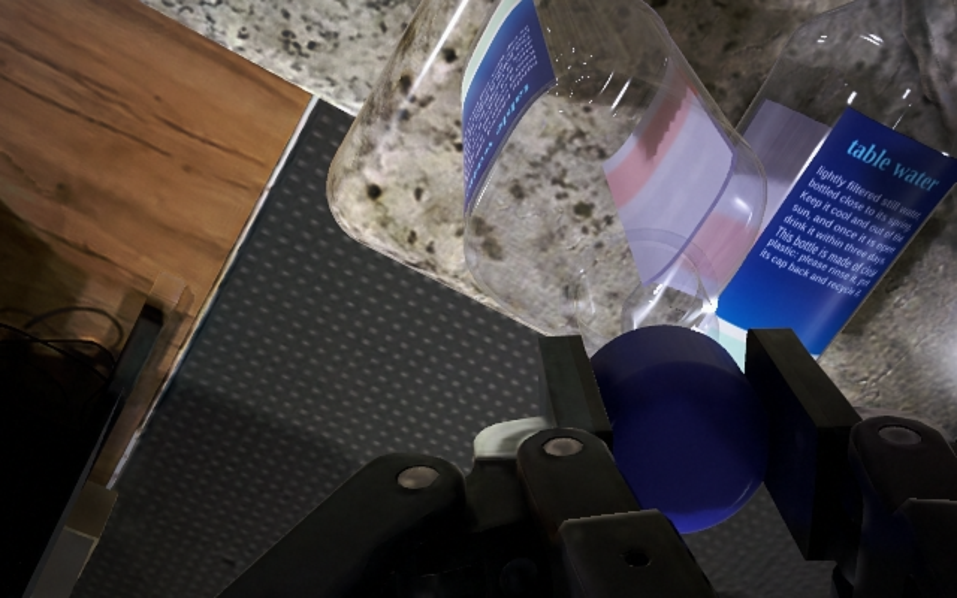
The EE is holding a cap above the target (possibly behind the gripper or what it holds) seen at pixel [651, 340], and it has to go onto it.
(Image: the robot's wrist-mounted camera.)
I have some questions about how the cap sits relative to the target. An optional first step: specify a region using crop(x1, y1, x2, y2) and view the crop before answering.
crop(460, 240, 800, 580)
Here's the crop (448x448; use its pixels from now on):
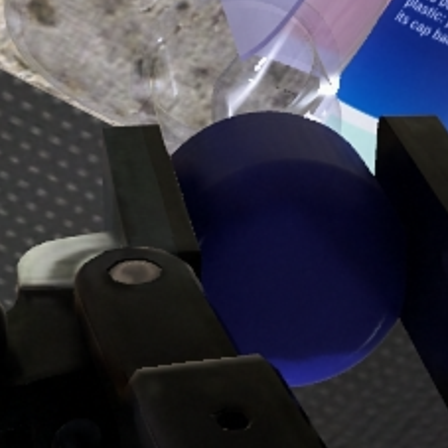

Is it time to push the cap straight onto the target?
No. Tilt the cap's tail end 4 deg left and 12 deg farther from the camera, pivoting on its leading end. Move the cap 0.25 cm right and 0.47 cm closer to the camera. Then slide it straight on.
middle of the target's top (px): [251, 131]
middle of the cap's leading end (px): [260, 219]
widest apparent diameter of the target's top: 181 px
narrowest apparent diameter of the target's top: 145 px
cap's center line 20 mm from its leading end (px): [292, 290]
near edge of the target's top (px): [229, 57]
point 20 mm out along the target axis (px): [279, 218]
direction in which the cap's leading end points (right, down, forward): [-0.02, -0.32, 0.95]

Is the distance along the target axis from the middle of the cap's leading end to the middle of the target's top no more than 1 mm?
no
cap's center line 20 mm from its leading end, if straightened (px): [291, 321]
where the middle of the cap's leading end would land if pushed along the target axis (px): [243, 161]
